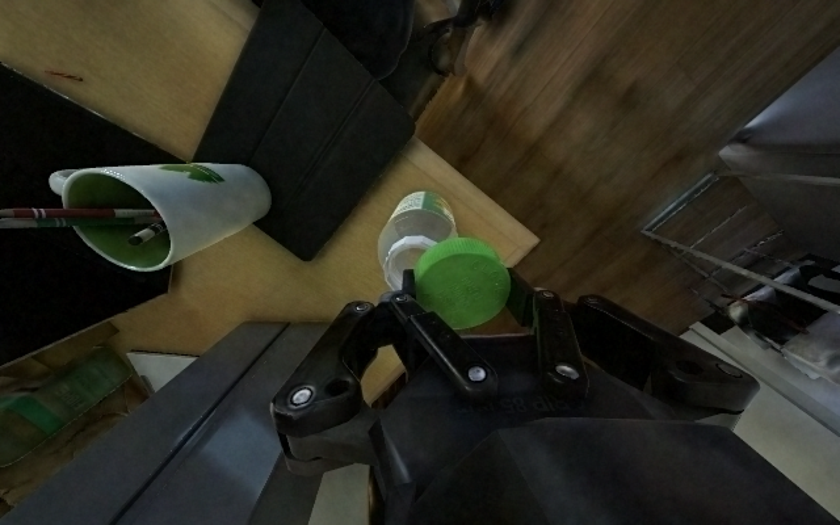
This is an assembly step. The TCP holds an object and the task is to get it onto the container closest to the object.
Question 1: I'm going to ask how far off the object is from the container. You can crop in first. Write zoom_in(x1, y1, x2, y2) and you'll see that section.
zoom_in(310, 90, 540, 320)
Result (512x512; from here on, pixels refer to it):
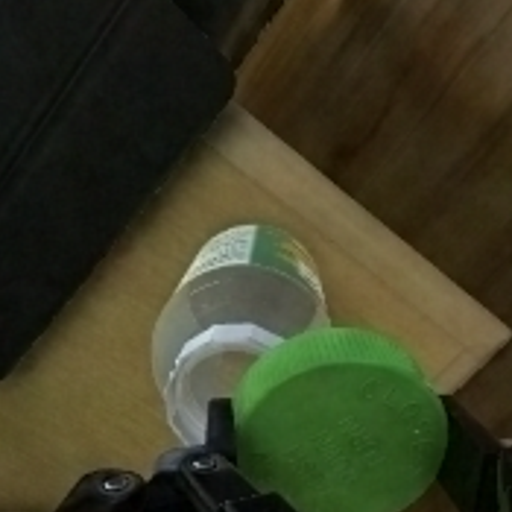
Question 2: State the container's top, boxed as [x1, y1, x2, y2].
[164, 337, 307, 464]
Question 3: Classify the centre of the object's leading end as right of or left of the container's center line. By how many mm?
right, 30.6 mm
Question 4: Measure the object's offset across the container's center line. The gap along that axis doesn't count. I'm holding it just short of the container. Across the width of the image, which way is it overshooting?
To the right.
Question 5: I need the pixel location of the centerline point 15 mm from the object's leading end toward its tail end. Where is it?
(338, 447)
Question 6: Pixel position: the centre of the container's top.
(235, 404)
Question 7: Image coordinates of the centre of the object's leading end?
(328, 416)
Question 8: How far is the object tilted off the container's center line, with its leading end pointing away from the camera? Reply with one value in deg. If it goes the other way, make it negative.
-7
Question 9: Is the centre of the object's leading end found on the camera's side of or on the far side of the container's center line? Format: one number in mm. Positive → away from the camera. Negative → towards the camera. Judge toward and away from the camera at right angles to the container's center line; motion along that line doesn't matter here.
-13.5
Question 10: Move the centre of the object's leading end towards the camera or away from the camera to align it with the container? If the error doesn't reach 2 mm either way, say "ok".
away
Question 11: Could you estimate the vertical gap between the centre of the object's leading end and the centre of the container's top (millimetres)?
32.7 mm
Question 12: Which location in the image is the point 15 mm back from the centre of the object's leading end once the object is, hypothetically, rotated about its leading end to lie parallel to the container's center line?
(333, 442)
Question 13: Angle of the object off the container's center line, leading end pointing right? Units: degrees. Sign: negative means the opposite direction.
-6
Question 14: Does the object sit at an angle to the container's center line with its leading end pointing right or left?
left
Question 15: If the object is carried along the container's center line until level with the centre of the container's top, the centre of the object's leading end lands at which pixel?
(321, 371)
